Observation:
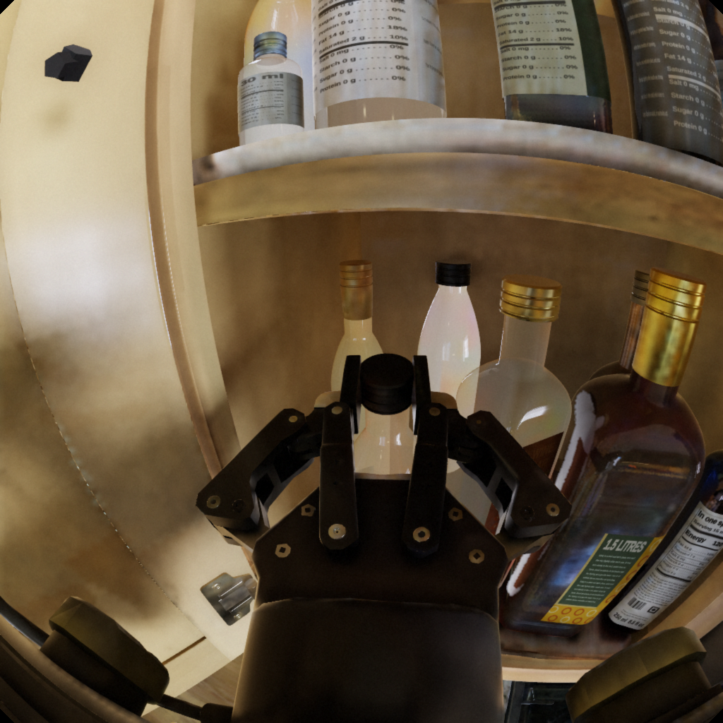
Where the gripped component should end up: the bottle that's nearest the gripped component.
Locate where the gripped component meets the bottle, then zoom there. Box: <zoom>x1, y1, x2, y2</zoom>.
<zoom>350, 340, 450, 440</zoom>
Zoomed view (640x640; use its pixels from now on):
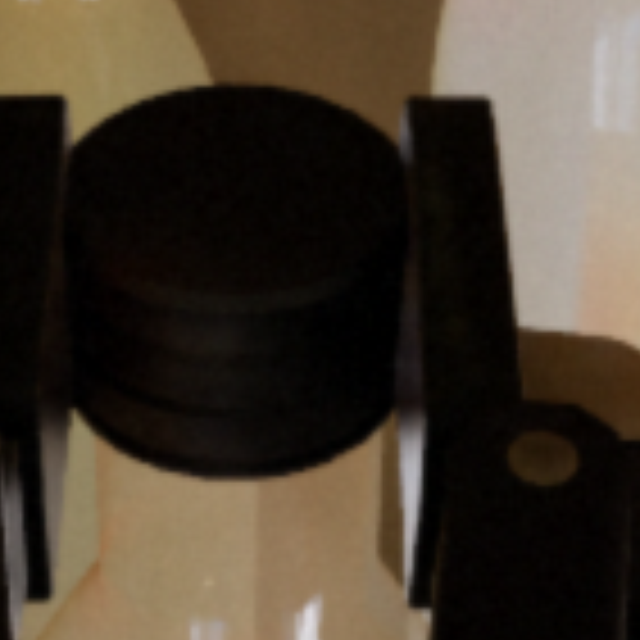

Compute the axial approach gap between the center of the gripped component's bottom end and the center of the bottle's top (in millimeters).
5 mm

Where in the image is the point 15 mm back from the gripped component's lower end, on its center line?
(234, 220)

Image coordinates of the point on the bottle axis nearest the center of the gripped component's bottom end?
(238, 356)

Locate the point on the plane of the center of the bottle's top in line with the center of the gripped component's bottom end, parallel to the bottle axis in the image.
(235, 409)

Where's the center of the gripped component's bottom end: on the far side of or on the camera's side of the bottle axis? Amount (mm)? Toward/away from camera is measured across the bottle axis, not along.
0 mm

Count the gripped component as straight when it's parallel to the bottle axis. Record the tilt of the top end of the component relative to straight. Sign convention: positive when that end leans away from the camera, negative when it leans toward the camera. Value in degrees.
-11°

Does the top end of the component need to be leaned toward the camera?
No

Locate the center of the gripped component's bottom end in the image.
(235, 359)

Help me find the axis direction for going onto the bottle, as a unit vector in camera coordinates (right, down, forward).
[0.04, 0.91, 0.42]

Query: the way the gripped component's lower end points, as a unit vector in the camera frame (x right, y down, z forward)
[0.05, 0.81, 0.59]

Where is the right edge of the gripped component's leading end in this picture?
(409, 357)

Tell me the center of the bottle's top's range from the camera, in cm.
19.2 cm
